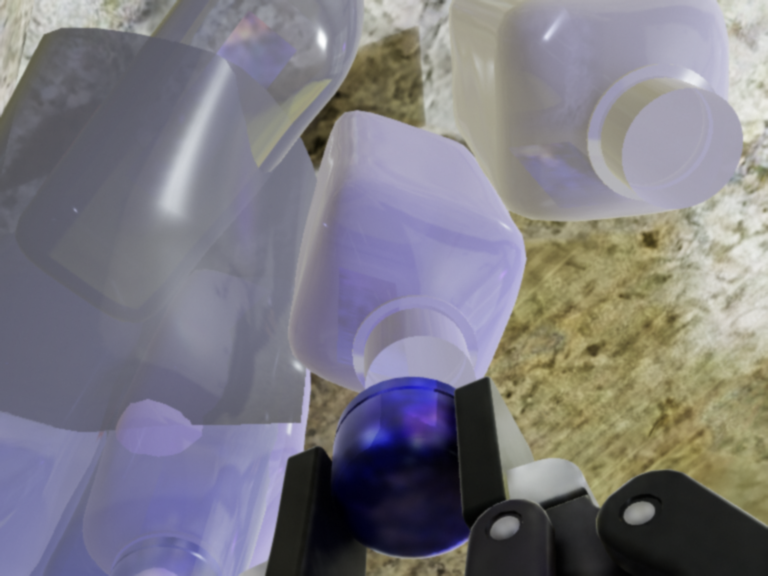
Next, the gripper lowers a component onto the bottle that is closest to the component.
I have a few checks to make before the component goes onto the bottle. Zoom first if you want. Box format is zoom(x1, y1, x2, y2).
zoom(230, 250, 510, 530)
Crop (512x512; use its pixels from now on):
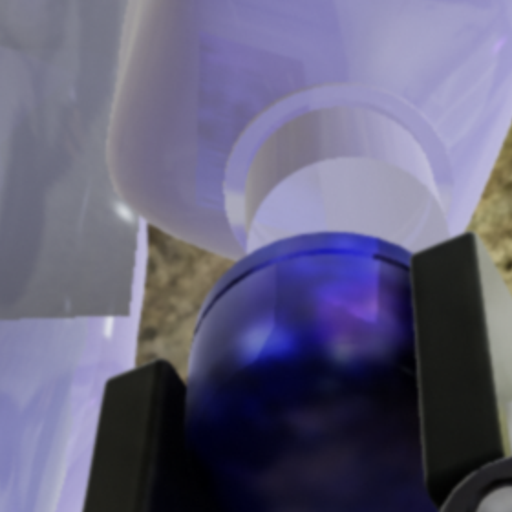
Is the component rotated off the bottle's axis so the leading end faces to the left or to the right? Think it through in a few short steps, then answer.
Leading end at (331, 349)
10 mm back along its center line: (332, 407)
If it were straight, that would be at (338, 400)
The difference has a component of 6.6 px to the left
At about 9.58 px/mm, that's 6.6 / 9.58 = 0.7 mm
Its back end leans asin(0.7 / 10) = 4° that way, so its leading end points to the right
Final answer: Right
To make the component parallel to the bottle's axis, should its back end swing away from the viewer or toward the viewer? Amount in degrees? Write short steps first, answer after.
Leading end at (331, 349)
10 mm back along its center line: (332, 407)
If it were straight, that would be at (338, 400)
The difference has a component of 6.4 px away from the viewer
At about 8.15 px/mm, that's 6.4 / 8.15 = 0.8 mm
Its back end leans asin(0.8 / 10) = 5° that way, so its leading end points toward the viewer
Final answer: Toward, 5°
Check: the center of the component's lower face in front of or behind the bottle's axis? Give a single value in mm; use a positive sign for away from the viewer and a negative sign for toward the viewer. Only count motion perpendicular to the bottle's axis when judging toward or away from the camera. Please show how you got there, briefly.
Leading end at (331, 349), bottle at (348, 249)
Gap along the axis ≈ 28.1 mm
Pushed straight on, it lands at (317, 230)
Its miss has a component of 22.7 px toward the viewer
Scale that way ≈ 6.98 px/mm
Offset = 22.7 / 6.98 = 3.3 mm
Final answer: -3.3
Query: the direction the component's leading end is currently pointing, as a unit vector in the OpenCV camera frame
[0.02, -0.45, 0.89]
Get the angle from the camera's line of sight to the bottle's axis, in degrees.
28°
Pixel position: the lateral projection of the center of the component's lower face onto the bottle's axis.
(367, 369)
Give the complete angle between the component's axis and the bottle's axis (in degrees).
6°
